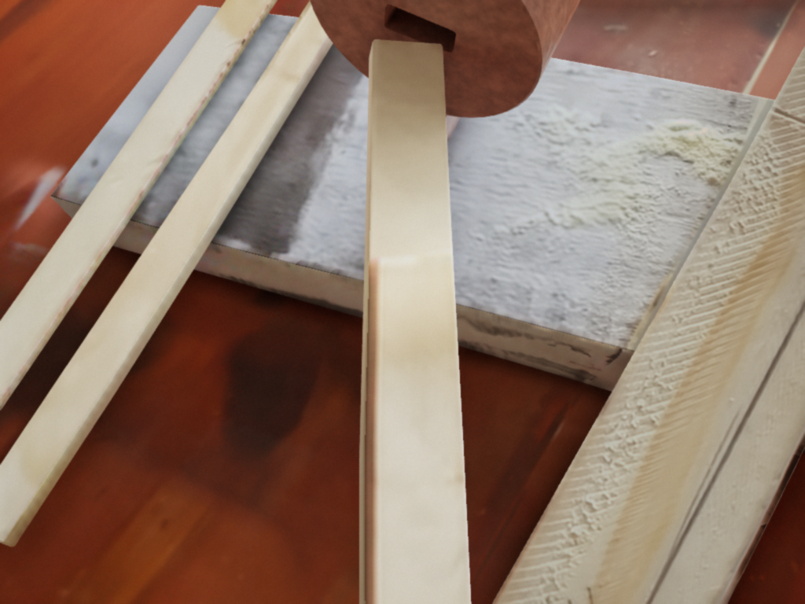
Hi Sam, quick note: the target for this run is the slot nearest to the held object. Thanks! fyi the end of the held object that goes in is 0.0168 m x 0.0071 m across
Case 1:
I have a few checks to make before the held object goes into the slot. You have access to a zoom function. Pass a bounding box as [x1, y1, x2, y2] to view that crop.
[210, 0, 510, 300]
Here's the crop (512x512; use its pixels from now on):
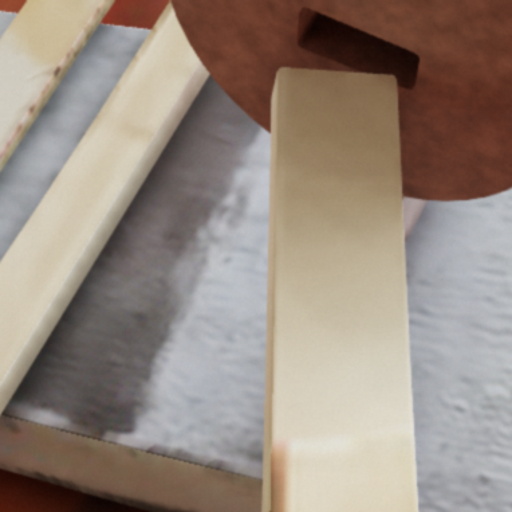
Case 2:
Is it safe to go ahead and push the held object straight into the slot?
No. Tilt the held object's tail end 24° to the left and 12° away from the viewer, pivoting on its leading end. Twist it 6° anticlockwise, as seen from its tail end. Then slide it straight in.
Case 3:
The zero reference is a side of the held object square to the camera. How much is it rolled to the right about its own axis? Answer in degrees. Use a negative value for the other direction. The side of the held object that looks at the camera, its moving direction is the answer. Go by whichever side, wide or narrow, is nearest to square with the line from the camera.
10
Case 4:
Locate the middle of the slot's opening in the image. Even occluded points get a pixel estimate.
[357, 50]
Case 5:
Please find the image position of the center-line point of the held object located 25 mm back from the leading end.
[336, 233]
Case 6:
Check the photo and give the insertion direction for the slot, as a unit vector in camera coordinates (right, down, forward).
[0.43, -0.83, 0.36]
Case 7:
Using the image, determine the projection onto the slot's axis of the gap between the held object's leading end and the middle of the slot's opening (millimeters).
6.7
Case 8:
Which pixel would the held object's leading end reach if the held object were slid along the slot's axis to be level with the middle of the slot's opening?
[354, 47]
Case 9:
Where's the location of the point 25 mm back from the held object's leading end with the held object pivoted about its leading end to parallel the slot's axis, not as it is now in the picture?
[250, 223]
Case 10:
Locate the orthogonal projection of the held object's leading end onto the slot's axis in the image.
[335, 86]
